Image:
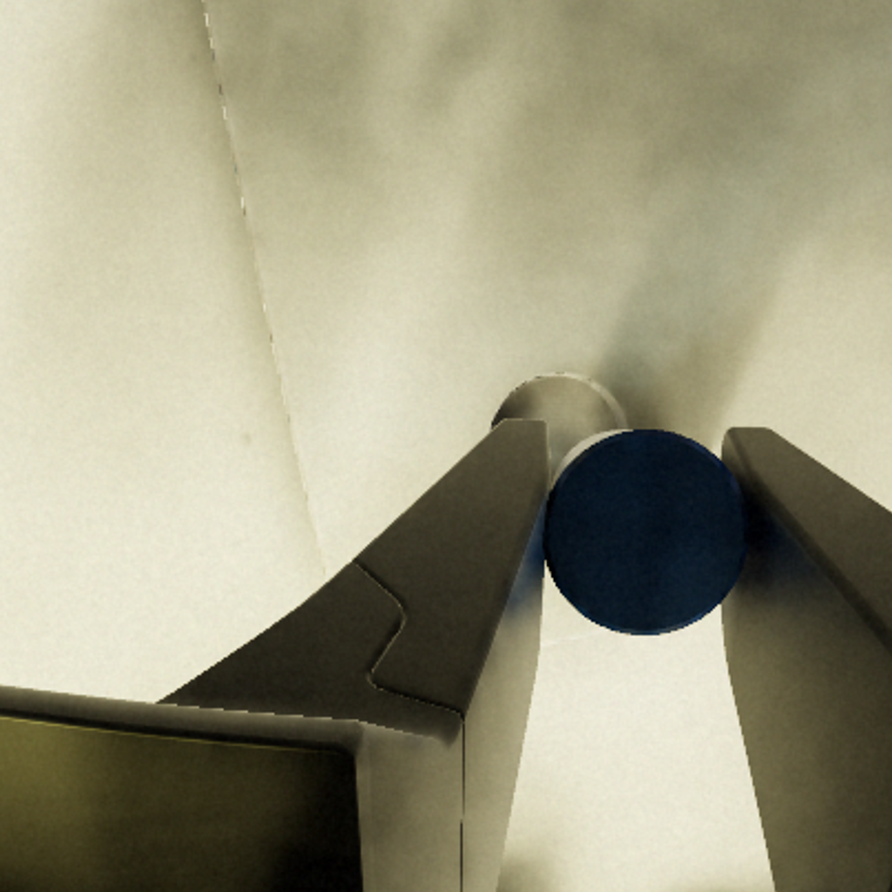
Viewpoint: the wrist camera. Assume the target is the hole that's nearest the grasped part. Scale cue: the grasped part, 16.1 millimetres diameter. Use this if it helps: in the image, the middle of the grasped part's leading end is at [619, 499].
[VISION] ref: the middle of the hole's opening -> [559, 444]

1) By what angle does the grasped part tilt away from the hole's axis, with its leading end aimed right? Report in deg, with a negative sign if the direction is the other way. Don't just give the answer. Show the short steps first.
Leading end at [619, 499]
30 mm back along its center line: [633, 516]
If it were straight, that would be at [650, 527]
The difference has a component of 17.0 px left
At about 10.73 px/mm, that's 17.0 / 10.73 = 1.6 mm
Its back end leans asin(1.6 / 30) = 3° that way, so its leading end points right
=> 3

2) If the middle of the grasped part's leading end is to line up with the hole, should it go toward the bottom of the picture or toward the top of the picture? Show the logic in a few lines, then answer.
Leading end at [619, 499], hole at [559, 444]
Gap along the axis ≈ 3.0 mm
Pushed straight in, it lands at [616, 496]
Its miss has a component of 53.0 px toward the bottom of the picture
Scale that way ≈ 8.36 px/mm
Offset = 53.0 / 8.36 = 6.3 mm
=> Up

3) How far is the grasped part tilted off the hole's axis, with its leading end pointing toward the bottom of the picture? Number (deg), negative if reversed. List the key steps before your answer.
Leading end at [619, 499]
30 mm back along its center line: [633, 516]
If it were straight, that would be at [650, 527]
The difference has a component of 10.7 px toward the top of the picture
At about 10.72 px/mm, that's 10.7 / 10.72 = 1.0 mm
Its back end leans asin(1.0 / 30) = 2° that way, so its leading end points toward the bottom of the picture
=> 2
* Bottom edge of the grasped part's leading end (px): [618, 567]
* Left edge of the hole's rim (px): [488, 444]
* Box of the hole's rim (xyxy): [489, 373, 629, 514]
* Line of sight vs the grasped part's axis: 4°
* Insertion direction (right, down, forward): [0.02, 0.06, 1.00]
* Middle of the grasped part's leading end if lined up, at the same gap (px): [561, 445]
